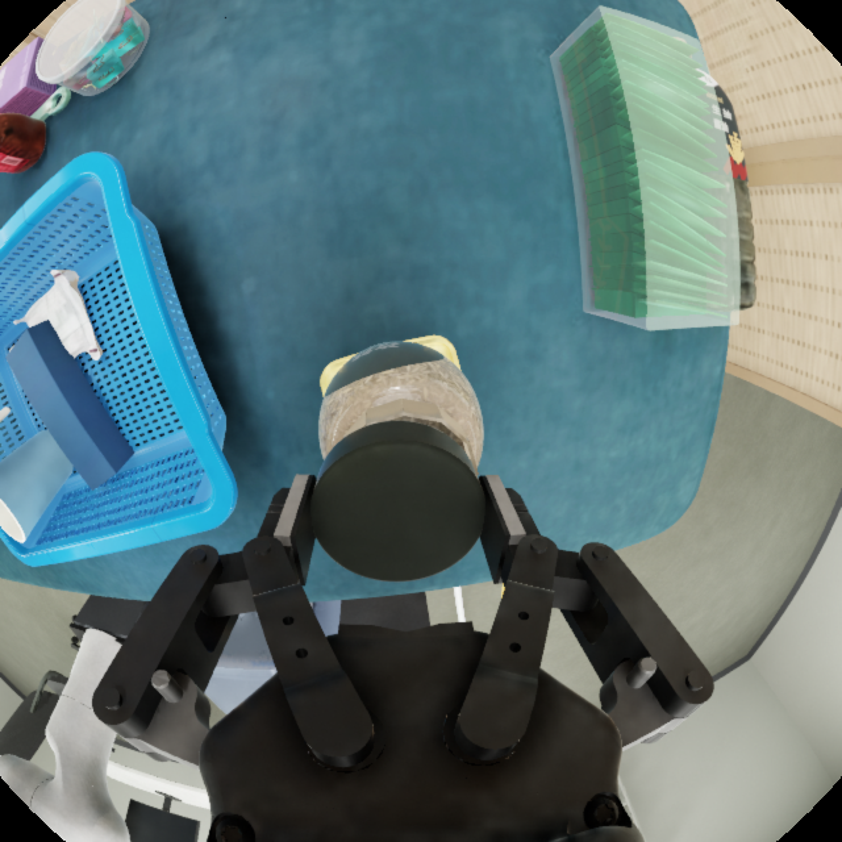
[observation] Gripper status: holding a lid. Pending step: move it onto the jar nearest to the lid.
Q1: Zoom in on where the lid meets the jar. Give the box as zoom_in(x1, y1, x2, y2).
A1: zoom_in(260, 350, 520, 610)
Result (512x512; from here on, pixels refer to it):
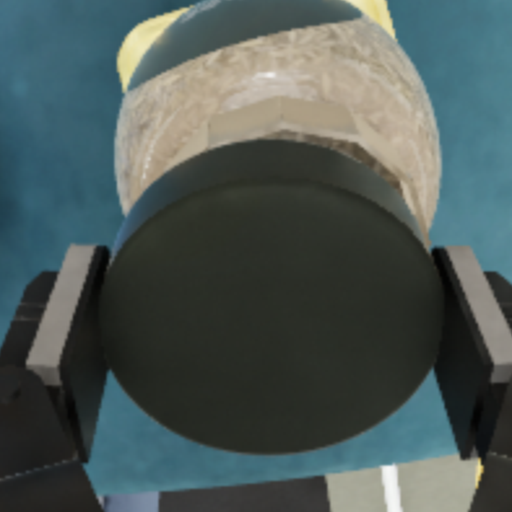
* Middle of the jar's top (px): [291, 255]
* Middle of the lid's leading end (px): [269, 280]
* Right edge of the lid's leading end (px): [425, 263]
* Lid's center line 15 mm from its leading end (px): [272, 325]
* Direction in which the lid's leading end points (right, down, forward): [-0.08, -0.39, 0.92]
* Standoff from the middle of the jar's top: 1.2 mm
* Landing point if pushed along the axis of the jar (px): [269, 277]
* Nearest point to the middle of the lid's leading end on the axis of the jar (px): [291, 258]
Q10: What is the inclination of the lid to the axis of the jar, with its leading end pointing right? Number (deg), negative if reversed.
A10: 1
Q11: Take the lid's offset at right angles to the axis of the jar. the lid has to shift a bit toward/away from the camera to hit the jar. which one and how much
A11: toward, 4.7 mm
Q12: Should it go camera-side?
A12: Yes.
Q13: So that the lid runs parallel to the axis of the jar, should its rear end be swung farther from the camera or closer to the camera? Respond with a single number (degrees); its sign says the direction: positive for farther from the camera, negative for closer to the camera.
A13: -1
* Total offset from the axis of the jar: 6.7 mm
